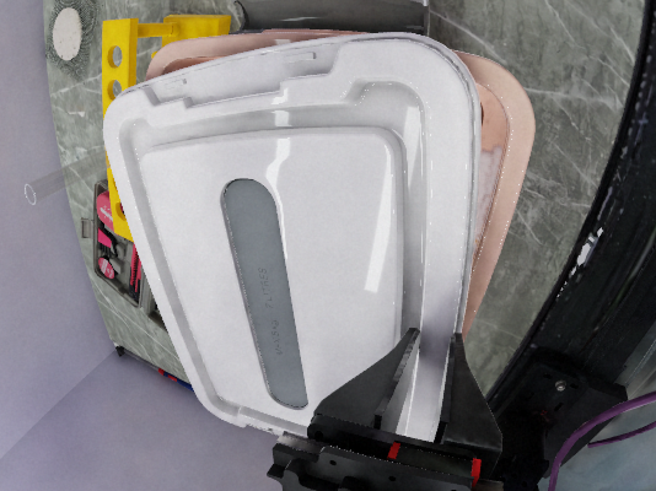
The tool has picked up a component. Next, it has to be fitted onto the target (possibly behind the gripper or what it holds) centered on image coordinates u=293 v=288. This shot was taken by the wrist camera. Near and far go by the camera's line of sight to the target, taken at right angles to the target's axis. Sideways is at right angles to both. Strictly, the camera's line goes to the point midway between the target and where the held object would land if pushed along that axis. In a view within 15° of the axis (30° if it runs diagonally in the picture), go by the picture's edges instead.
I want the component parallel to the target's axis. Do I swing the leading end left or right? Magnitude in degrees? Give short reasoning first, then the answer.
Leading end at x=283, y=302
10 mm back along its center line: x=275, y=311
If it were straight, that would be at x=276, y=311
The difference has a component of 0.1 px left
At about 1.63 px/mm, that's 0.1 / 1.63 = 0.1 mm
Its back end leans asin(0.1 / 10) = 1° that way, so its leading end points right
Final answer: 1 degree left

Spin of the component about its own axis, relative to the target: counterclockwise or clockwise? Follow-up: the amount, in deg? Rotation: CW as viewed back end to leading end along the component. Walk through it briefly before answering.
Across its leading end, its midline runs from x=162, y=280 to x=461, y=332
Matched to the target, that would run from x=156, y=258 to x=453, y=358
So it's rolled about 11° counterclockwise
Final answer: 11 degrees counterclockwise

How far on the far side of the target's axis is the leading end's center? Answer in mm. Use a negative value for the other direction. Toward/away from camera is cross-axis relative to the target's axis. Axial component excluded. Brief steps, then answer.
Leading end at x=283, y=302, target at x=293, y=288
Gap along the axis ≈ 3.7 mm
Pushed straight on, it lands at x=286, y=298
Its miss has a component of 13.1 px farther from the camera
Scale that way ≈ 1.14 px/mm
Offset = 13.1 / 1.14 = 11.5 mm
Final answer: 11.5

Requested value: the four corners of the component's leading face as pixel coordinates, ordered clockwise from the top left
x=109, y=95, x=479, y=32, x=427, y=468, x=210, y=402

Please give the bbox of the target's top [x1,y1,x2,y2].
[140, 45, 550, 460]

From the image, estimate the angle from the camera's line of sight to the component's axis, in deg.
46

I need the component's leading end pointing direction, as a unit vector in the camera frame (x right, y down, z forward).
[0.44, -0.54, 0.72]

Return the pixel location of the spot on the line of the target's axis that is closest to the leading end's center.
x=290, y=291

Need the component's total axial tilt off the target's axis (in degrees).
0
